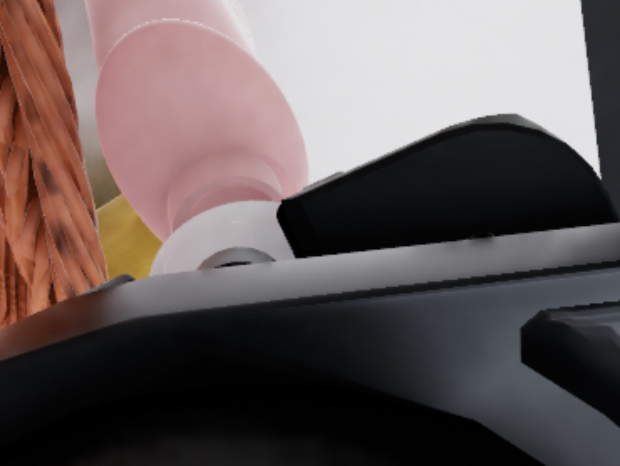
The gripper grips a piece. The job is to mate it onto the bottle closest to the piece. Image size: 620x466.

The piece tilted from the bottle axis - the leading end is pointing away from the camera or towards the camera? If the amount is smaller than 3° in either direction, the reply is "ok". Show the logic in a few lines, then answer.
If it were straight, the piece would be seen about 35° from end-on
It's seen about 39° from end-on
Its rear end leans 39 - 35 = 4° away from the camera, so its leading end points towards the camera
Answer: Towards
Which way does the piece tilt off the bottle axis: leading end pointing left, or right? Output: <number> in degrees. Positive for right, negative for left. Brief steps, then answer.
Leading end at [246, 278]
10 mm back along its center line: [254, 324]
If it were straight, that would be at [257, 319]
The difference has a component of 4.6 px left
At about 7.36 px/mm, that's 4.6 / 7.36 = 0.6 mm
Its rear end leans asin(0.6 / 10) = 3° that way, so its leading end points right
Answer: +3
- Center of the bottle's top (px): [232, 229]
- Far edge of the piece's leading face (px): [266, 349]
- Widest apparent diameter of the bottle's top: 122 px
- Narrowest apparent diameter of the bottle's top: 102 px
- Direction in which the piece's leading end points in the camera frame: [-0.17, -0.43, 0.88]
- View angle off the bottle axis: 32°
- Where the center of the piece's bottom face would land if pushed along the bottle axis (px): [231, 225]
